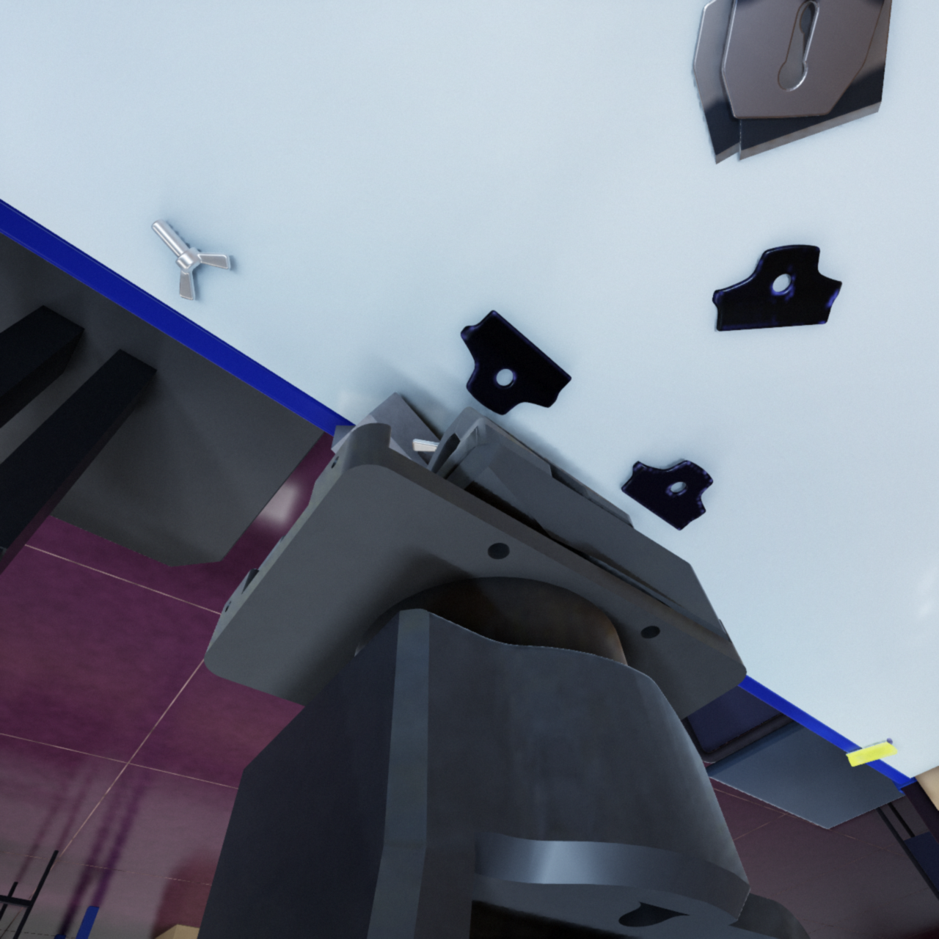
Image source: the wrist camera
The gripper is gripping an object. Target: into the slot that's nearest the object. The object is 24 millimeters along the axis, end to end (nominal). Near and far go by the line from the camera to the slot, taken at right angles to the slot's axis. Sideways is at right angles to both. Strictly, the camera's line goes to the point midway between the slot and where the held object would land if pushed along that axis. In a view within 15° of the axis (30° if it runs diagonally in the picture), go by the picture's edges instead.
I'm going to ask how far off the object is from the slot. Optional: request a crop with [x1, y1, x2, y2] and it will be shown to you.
[340, 370, 480, 510]
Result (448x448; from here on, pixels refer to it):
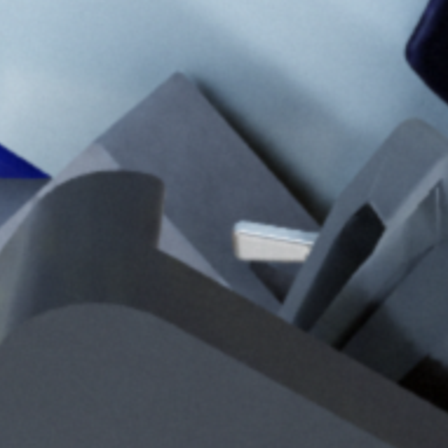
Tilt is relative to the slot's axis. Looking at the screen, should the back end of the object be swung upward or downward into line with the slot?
downward
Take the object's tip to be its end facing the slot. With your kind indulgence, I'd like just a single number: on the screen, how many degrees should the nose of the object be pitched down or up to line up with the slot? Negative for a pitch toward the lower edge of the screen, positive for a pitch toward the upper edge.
+3°
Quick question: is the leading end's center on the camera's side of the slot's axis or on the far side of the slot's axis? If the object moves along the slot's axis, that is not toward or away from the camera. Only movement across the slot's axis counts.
camera's side
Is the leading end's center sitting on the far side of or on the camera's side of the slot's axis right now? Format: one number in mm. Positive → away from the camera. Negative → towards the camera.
-4.8
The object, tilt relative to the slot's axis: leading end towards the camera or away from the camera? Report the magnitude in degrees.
away, 5°
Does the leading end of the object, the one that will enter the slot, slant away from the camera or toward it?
away
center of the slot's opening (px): [330, 322]
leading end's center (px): [302, 298]
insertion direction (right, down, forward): [-0.65, 0.45, 0.61]
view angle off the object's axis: 45°
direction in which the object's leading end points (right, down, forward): [-0.58, 0.45, 0.68]
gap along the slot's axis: 2.8 mm
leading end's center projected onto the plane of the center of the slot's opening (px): [288, 309]
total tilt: 5°
